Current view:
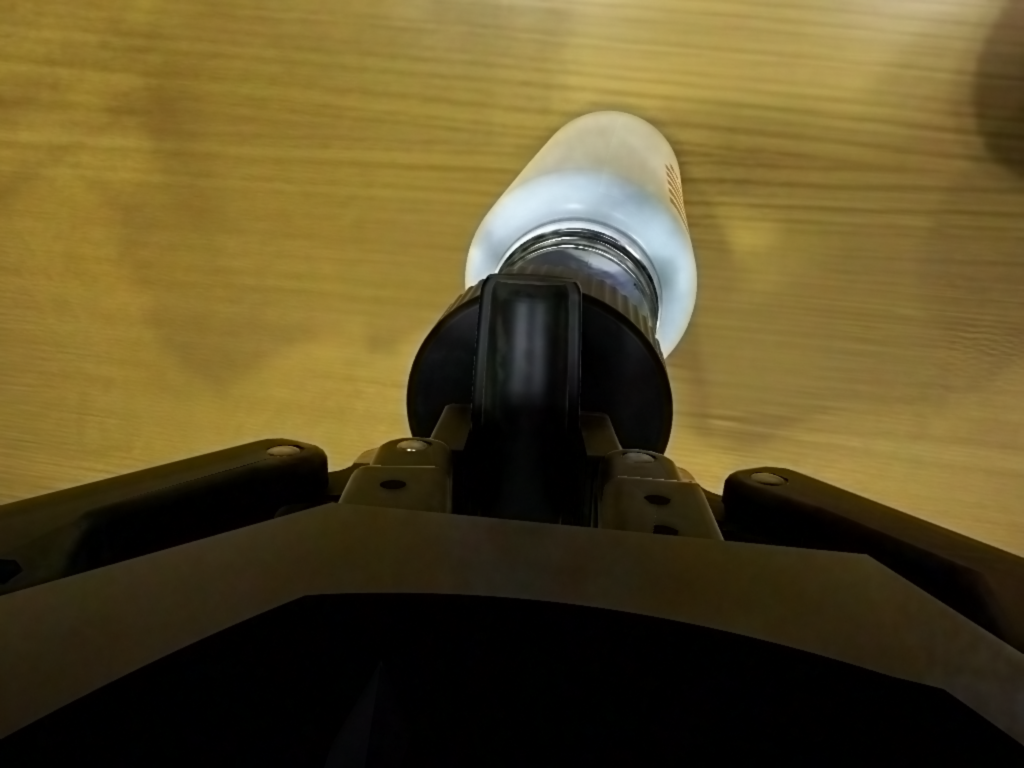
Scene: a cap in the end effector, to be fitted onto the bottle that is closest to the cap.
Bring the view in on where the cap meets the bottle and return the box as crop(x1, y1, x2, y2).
crop(280, 180, 790, 690)
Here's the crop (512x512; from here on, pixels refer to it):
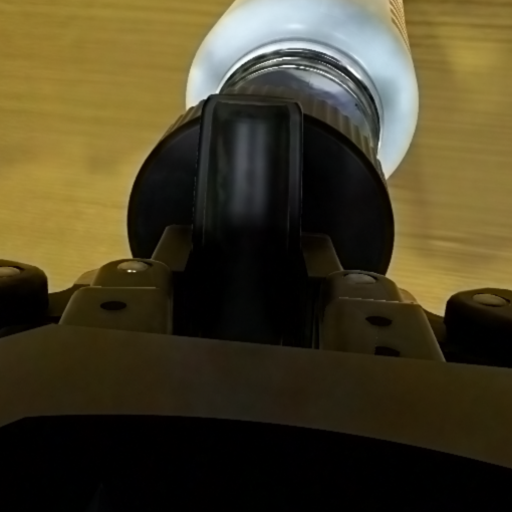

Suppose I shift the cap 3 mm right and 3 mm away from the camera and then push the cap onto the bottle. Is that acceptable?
Not yet. Swing the cap's rear end 2 degrees left and 5 degrees away from the camera, pivoting on its leading end. Then make that move, and slide it straight on.
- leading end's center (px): [264, 203]
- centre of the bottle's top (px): [289, 146]
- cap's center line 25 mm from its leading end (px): [256, 241]
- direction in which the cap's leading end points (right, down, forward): [0.11, -0.38, 0.92]
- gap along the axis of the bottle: 50 mm
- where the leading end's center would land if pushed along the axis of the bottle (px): [284, 137]
